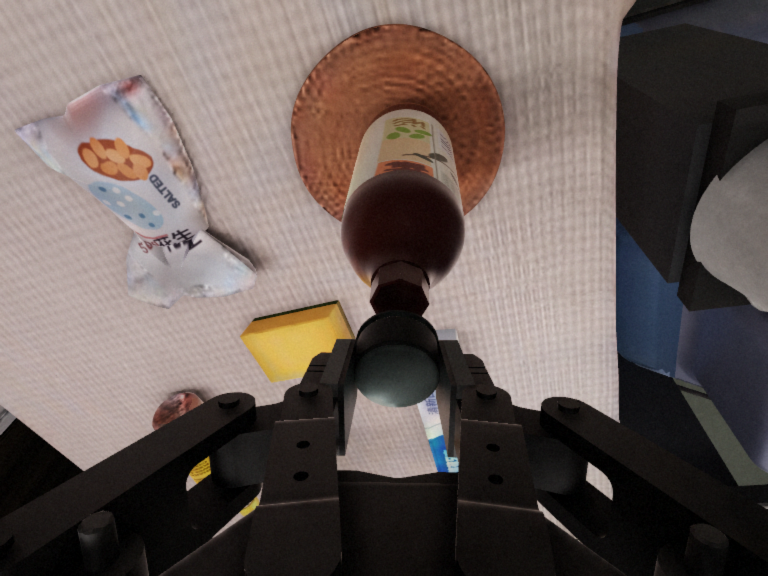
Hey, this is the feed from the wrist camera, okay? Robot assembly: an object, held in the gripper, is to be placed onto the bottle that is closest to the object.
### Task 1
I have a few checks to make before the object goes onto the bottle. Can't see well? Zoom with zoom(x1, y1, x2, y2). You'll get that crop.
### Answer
zoom(270, 220, 460, 410)
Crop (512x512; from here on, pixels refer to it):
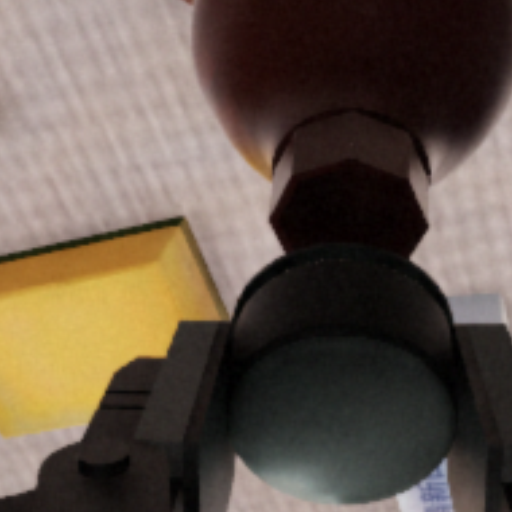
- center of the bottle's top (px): [348, 223]
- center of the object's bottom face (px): [342, 333]
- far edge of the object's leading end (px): [338, 417]
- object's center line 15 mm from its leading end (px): [341, 411]
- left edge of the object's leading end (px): [231, 329]
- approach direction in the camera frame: [0.05, -0.59, 0.80]
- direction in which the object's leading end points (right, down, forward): [0.03, -0.53, 0.85]
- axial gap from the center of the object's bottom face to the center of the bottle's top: 23.5 mm
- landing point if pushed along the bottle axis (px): [347, 224]
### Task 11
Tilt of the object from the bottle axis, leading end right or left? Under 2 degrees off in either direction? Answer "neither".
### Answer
neither
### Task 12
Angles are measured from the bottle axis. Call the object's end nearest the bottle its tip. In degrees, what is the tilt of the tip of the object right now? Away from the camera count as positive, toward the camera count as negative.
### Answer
+5°
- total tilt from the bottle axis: 5 degrees
